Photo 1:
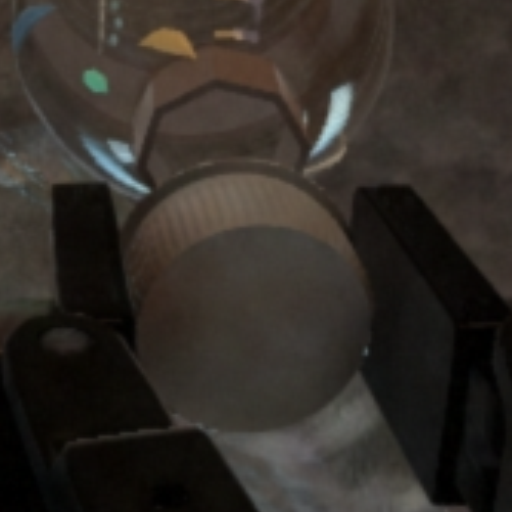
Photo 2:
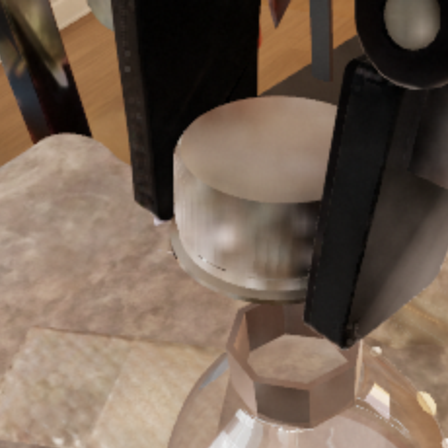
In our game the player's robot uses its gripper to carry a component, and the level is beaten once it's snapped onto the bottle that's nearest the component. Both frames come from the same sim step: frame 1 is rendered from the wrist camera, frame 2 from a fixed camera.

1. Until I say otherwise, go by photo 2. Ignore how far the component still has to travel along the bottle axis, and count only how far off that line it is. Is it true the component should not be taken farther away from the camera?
No
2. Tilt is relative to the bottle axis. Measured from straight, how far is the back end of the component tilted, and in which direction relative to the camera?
2°, away from the camera
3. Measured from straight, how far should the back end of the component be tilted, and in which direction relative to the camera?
2°, toward the camera
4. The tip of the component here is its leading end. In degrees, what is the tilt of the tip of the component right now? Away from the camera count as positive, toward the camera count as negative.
-2°
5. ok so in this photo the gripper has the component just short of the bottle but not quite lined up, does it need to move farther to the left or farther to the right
farther to the right
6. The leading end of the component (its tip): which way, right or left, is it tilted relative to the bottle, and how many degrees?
Left, 8°
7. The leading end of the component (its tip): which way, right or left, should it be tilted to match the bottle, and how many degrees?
Right, 8°
